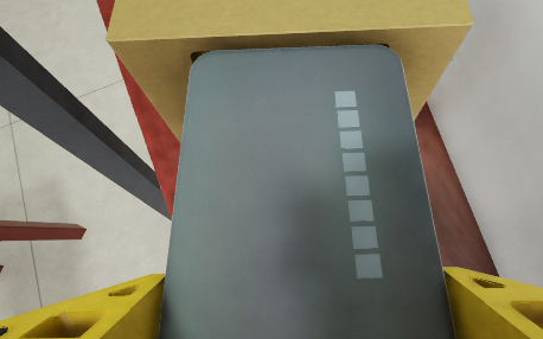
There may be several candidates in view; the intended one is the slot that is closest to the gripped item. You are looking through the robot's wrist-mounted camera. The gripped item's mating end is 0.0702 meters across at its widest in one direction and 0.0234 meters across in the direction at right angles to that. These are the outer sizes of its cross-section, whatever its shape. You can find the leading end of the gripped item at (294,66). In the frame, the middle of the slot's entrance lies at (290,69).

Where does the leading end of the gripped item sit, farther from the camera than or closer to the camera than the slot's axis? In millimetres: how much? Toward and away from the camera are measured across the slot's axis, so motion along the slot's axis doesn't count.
Closer, 4.7 mm

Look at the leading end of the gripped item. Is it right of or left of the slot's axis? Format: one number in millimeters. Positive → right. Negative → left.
+1.8

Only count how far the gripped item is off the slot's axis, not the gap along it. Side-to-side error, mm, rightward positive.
1.8 mm

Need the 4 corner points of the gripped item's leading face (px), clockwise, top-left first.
(202,48), (388,40), (374,82), (216,88)

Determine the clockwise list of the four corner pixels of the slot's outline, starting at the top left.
(187,51), (391,42), (377,85), (205,92)

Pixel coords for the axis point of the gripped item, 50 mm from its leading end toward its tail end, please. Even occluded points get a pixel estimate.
(299,198)

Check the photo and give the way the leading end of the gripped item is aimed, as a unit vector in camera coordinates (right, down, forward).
[-0.02, -0.91, 0.40]

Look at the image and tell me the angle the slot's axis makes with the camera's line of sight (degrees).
51.4°

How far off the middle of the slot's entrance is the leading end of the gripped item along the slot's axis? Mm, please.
2.4 mm

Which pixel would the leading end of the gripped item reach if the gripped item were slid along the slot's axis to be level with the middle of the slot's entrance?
(294,61)
